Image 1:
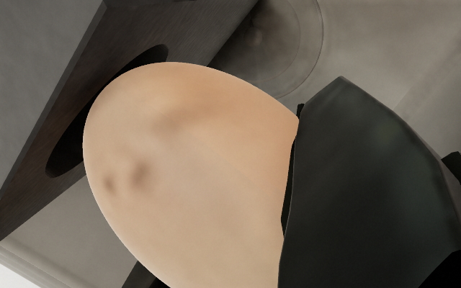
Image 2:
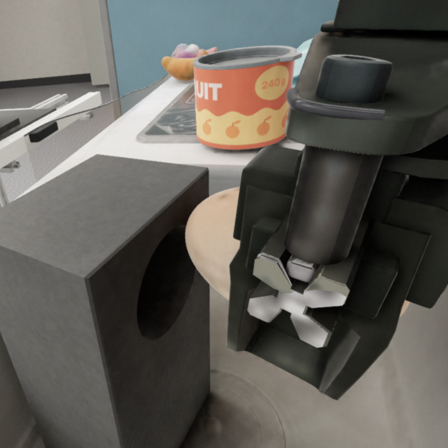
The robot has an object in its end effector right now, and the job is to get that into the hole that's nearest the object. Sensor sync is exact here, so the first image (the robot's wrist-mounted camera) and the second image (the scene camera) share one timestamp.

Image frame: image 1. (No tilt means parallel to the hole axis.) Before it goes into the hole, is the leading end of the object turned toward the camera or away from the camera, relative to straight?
toward

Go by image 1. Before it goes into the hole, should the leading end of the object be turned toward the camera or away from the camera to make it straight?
away

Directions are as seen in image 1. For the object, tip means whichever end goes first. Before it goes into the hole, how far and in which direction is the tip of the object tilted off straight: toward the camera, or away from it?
8° toward the camera

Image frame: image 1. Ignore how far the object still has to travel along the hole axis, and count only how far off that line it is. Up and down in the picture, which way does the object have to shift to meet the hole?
Down

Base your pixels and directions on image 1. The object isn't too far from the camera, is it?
No, it isn't.
